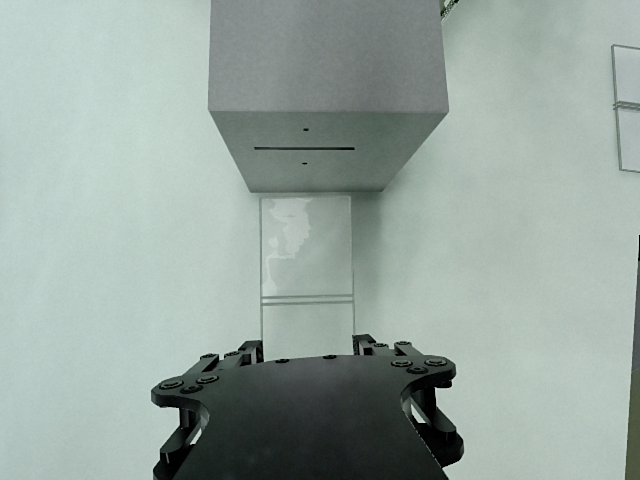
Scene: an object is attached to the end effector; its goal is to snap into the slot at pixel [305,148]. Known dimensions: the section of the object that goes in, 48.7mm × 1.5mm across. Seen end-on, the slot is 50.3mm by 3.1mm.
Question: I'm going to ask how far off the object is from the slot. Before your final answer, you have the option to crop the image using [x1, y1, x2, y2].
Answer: [140, 90, 420, 370]
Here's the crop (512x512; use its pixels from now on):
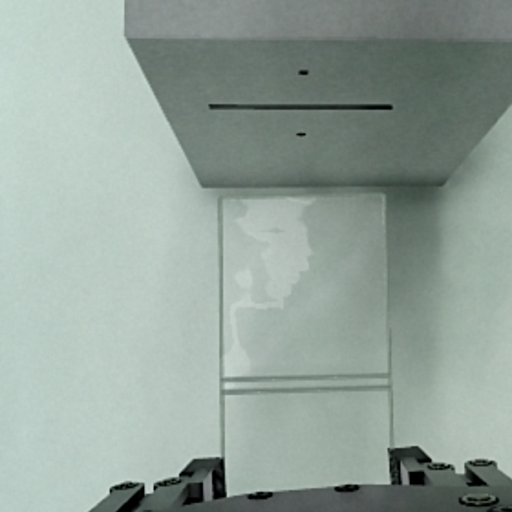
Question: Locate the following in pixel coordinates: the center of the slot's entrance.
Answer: [302, 107]
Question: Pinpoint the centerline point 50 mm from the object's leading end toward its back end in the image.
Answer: [306, 367]
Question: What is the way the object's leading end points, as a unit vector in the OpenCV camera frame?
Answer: [-0.02, -1.00, 0.07]
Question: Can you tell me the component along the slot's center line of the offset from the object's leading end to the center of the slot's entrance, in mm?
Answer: 20.5 mm
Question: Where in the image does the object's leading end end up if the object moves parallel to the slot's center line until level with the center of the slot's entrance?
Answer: [301, 127]
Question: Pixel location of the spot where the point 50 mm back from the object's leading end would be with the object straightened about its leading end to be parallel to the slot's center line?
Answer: [306, 368]
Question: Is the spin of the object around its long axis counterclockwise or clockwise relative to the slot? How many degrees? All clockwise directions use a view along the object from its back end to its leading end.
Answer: counterclockwise, 1°
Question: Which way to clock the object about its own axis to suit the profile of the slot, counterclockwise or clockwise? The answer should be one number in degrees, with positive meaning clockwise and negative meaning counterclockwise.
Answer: +1
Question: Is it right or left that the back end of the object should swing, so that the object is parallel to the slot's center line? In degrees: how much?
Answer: 0°
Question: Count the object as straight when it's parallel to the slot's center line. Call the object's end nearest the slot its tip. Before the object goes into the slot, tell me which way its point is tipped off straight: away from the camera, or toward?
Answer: Toward
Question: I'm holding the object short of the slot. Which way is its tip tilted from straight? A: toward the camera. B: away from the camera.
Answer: A
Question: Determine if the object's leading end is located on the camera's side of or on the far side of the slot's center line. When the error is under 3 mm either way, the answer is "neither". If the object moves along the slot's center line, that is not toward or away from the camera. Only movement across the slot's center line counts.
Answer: far side
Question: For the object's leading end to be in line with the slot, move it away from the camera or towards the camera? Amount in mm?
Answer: towards, 14.0 mm
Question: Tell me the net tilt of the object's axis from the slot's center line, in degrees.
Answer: 5°
